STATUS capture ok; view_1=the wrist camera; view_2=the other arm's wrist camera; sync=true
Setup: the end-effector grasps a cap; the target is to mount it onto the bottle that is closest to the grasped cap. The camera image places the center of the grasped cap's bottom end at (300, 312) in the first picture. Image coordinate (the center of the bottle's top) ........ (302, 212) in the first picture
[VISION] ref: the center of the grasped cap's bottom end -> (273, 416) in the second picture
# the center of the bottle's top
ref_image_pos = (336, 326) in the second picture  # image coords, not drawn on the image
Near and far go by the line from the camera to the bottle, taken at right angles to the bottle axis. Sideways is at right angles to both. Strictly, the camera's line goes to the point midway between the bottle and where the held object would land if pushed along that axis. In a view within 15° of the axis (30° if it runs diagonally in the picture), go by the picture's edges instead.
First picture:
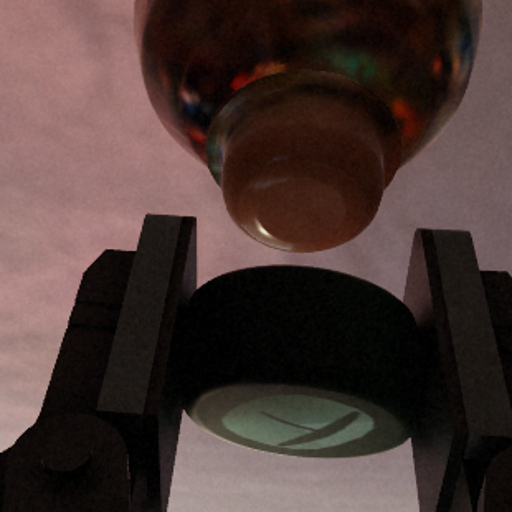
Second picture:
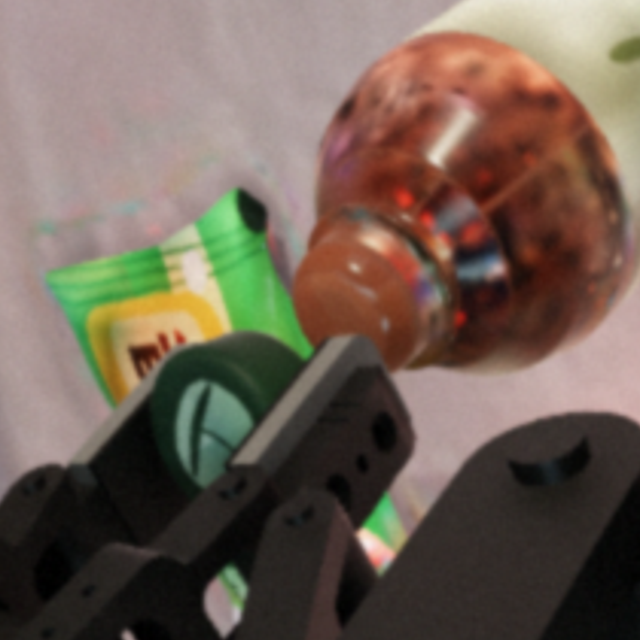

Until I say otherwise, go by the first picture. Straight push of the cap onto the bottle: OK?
Not yet. Swing the cap's rear end 2 deg right and 15 deg to the near side, pivoting on its leading end. Move the cap 4.1 mm to the far side. Then push it straight on.
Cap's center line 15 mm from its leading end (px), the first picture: (295, 419)
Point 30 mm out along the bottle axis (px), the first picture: (302, 367)
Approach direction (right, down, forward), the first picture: [0.06, -0.67, 0.74]
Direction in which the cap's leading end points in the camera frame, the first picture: [0.09, -0.84, 0.54]
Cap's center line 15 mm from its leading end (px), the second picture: (218, 440)
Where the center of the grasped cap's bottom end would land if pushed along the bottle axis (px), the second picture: (347, 346)
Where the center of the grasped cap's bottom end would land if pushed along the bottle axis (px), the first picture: (300, 192)
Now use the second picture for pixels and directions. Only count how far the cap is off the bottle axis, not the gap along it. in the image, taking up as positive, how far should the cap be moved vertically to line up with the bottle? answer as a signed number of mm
+3.9 mm
